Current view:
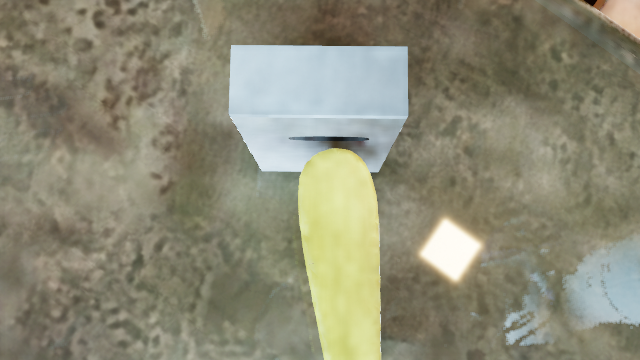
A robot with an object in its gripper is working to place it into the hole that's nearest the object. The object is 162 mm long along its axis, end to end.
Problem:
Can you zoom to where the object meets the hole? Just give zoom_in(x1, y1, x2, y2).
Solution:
zoom_in(130, 20, 470, 360)
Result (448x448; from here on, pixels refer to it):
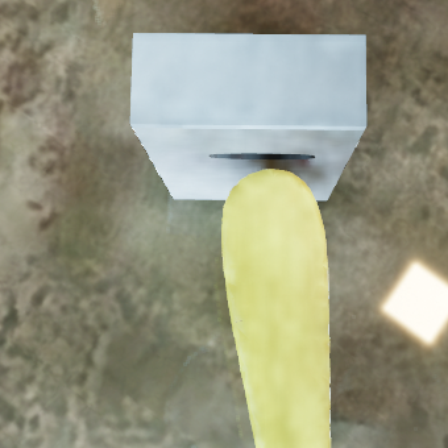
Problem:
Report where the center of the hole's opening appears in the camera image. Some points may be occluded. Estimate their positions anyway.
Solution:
[262, 156]
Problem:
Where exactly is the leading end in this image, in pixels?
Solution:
[265, 169]
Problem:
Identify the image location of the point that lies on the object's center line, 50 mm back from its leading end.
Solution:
[295, 404]
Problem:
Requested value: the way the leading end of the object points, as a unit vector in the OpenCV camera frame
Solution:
[-0.12, -0.98, 0.13]
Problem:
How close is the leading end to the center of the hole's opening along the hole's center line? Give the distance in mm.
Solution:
2.9 mm
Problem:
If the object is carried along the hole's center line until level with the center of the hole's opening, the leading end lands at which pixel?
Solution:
[265, 156]
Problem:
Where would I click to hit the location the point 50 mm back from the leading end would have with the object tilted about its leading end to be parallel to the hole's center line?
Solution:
[263, 406]
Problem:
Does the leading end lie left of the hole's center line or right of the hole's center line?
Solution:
right
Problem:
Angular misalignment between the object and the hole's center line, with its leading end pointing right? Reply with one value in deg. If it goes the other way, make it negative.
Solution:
-8
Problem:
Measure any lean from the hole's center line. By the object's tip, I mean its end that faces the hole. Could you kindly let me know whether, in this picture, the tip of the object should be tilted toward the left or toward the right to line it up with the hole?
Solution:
The tip should be tilted toward the right.
